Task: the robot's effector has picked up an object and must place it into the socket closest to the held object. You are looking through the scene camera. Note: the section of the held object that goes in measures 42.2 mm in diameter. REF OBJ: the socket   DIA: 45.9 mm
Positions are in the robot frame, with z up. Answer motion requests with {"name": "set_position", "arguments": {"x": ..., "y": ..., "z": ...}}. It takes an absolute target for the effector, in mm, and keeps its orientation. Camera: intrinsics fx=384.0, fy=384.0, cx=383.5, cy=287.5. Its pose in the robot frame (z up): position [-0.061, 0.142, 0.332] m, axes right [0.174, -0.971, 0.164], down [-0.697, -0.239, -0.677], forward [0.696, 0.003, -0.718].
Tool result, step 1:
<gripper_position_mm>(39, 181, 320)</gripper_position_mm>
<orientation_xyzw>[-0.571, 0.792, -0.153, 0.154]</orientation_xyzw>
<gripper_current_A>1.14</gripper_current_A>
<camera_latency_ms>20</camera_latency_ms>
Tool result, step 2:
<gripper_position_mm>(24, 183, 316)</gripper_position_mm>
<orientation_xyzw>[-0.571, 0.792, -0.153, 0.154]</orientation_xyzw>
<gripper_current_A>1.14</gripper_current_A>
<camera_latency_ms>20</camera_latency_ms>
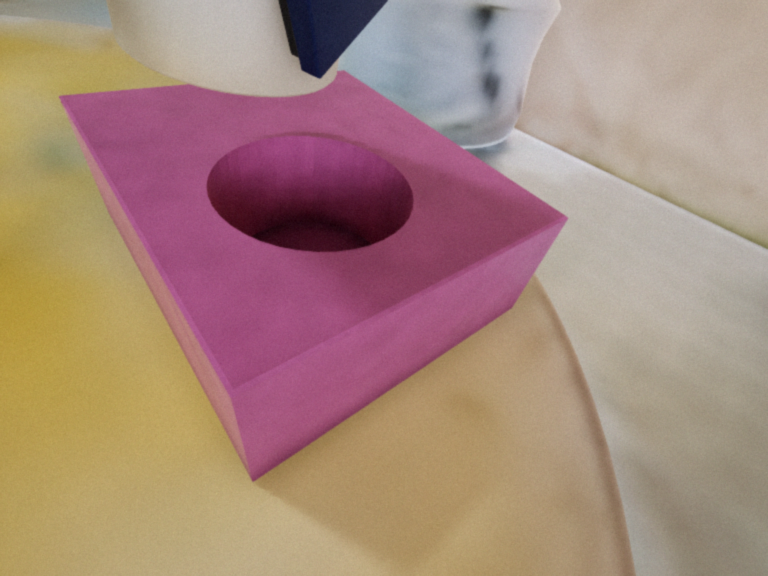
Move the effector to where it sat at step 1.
{"name": "set_position", "arguments": {"x": 39, "y": 181, "z": 320}}
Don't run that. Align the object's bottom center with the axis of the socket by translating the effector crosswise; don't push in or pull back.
{"name": "set_position", "arguments": {"x": 15, "y": 162, "z": 316}}
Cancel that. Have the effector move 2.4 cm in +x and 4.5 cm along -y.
{"name": "set_position", "arguments": {"x": 48, "y": 138, "z": 316}}
